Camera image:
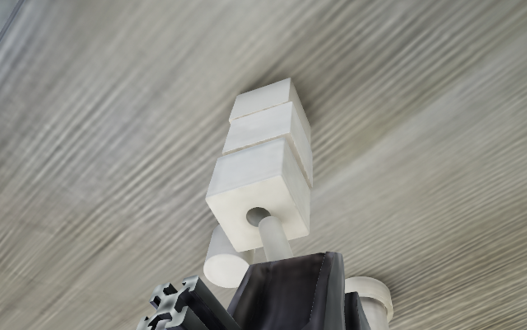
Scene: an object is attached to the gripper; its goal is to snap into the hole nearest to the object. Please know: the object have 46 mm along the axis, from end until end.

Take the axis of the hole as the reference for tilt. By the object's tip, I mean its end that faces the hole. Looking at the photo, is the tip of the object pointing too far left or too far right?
It's pointing too far left.
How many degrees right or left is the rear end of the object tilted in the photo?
14.1° right.
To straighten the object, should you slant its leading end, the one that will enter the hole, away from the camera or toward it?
toward
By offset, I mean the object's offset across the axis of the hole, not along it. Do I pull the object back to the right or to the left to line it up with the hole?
left
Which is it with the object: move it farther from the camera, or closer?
Move it closer to the camera, 1.3 mm.
